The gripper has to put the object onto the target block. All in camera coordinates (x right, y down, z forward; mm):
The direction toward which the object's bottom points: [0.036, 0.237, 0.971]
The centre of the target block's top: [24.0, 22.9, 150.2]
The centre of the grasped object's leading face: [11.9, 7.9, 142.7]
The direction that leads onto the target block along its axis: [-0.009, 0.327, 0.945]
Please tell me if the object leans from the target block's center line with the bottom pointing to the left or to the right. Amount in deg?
2.6° right

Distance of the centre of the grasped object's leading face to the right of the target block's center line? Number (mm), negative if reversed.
-12.3

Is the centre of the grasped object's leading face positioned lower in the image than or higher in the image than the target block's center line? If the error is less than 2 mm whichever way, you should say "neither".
higher

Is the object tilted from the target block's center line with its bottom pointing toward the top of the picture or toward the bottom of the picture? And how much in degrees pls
5.3° up
